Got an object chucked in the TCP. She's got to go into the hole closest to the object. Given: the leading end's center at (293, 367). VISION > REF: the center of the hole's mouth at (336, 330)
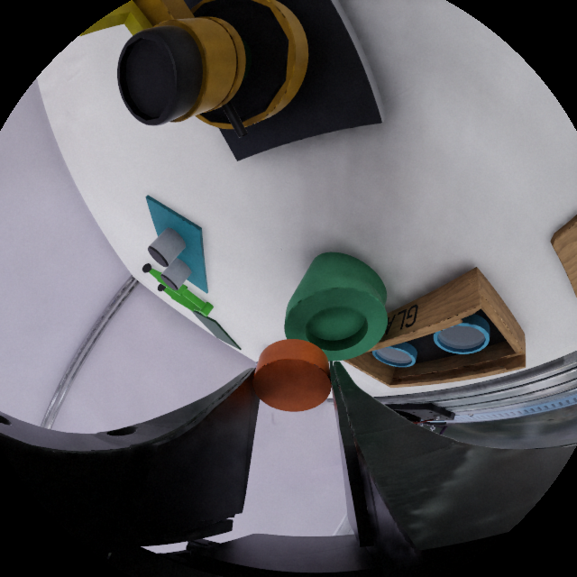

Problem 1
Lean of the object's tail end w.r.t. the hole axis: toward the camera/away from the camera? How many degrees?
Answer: Toward, 14°
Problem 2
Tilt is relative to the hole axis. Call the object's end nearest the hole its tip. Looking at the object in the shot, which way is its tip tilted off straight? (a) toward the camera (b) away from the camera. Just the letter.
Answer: b
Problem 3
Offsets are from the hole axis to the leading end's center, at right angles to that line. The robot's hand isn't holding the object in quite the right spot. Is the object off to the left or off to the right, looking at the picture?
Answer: It's off to the left.
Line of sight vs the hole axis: 47°
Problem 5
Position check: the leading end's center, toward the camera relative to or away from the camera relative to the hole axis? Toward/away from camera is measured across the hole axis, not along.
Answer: Toward
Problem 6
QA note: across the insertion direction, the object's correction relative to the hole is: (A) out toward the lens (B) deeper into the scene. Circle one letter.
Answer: B
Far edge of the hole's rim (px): (335, 350)
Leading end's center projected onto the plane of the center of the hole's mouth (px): (295, 329)
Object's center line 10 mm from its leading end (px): (292, 381)
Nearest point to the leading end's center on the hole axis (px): (341, 368)
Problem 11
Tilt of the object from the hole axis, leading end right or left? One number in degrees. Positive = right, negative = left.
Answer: -1
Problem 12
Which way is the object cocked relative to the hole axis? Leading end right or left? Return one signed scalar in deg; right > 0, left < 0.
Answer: -1
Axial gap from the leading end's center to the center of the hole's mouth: 27 mm
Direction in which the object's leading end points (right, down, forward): [0.07, -0.37, 0.93]
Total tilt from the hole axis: 14°
